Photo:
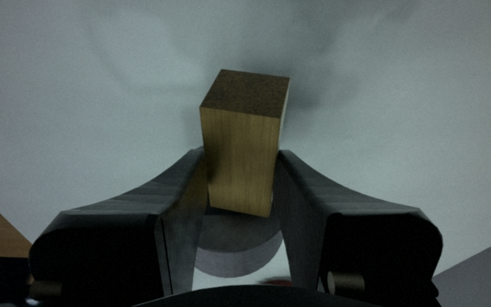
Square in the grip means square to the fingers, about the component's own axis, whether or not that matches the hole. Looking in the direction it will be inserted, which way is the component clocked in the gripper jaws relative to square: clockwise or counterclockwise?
Clockwise
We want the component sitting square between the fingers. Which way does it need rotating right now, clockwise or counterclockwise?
It needs rotating counterclockwise, by 14°.
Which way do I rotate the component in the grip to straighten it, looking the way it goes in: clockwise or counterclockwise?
counterclockwise
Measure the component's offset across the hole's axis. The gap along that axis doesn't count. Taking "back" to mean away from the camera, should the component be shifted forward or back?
back
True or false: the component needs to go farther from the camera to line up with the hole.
True
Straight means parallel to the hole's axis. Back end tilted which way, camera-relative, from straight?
Away from the camera.
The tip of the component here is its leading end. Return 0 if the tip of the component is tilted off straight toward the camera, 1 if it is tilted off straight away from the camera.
0
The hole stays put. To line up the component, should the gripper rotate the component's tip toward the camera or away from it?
Rotate the tip 6° away from the camera.
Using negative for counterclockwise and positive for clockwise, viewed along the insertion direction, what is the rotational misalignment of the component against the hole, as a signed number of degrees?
+14°
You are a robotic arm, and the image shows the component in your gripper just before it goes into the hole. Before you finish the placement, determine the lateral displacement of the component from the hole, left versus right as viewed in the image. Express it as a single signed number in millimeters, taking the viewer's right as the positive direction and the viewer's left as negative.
+8.5 mm
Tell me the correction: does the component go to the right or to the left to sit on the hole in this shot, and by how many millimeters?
To the left, 8.5 millimeters
